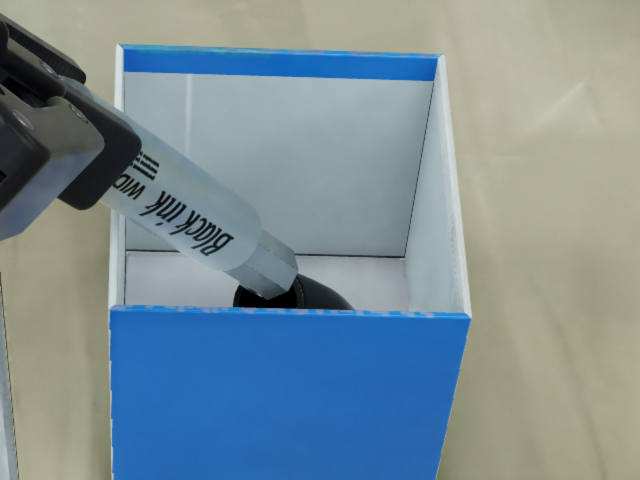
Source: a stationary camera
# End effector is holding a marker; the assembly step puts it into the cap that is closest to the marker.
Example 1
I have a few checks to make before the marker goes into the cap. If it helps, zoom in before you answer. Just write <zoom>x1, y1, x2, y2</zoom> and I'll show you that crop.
<zoom>130, 200, 330, 400</zoom>
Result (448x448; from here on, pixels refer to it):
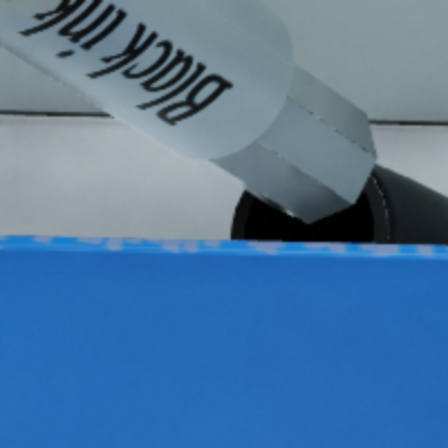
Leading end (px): [318, 159]
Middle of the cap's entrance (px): [308, 233]
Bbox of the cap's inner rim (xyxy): [244, 162, 373, 304]
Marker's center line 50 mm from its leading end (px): [118, 27]
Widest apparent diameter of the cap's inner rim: 145 px
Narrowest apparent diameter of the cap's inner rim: 127 px
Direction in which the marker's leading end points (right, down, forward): [0.43, 0.31, 0.85]
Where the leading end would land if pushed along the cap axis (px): [332, 165]
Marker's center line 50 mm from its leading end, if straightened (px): [120, 78]

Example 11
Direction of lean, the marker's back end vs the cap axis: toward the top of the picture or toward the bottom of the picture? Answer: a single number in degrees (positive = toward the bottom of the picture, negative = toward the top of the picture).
-6

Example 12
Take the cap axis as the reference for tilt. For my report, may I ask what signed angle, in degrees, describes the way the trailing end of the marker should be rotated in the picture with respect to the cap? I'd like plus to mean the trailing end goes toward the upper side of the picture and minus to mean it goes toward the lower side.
-6°

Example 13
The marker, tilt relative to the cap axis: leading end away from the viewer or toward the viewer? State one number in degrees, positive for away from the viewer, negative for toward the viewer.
-3
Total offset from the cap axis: 8.8 mm
